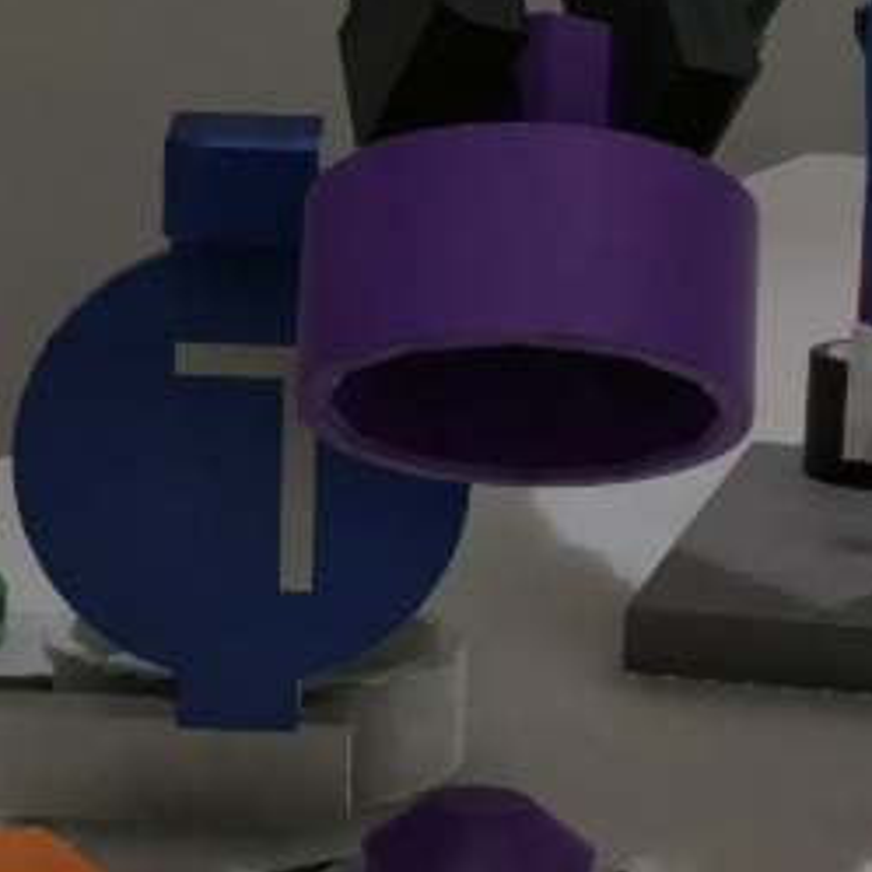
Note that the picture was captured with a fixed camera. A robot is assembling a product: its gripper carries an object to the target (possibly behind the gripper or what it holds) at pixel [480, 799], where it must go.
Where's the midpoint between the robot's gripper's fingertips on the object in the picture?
(562, 126)
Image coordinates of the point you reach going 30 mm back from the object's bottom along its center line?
(537, 79)
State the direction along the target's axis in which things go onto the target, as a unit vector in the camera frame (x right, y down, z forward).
[-0.03, 0.96, 0.27]
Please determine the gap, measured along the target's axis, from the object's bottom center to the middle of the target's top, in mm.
33.3 mm
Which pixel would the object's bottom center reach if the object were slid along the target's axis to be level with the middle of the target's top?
(506, 803)
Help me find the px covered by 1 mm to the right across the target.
11.8
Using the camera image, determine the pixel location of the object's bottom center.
(523, 416)
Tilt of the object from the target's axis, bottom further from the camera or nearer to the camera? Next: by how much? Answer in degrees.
Nearer, 30 degrees
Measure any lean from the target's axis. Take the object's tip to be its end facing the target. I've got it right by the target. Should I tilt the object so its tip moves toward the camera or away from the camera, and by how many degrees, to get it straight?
Tip away from the camera, 30°
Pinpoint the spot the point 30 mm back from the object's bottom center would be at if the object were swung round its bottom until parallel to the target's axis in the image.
(539, 49)
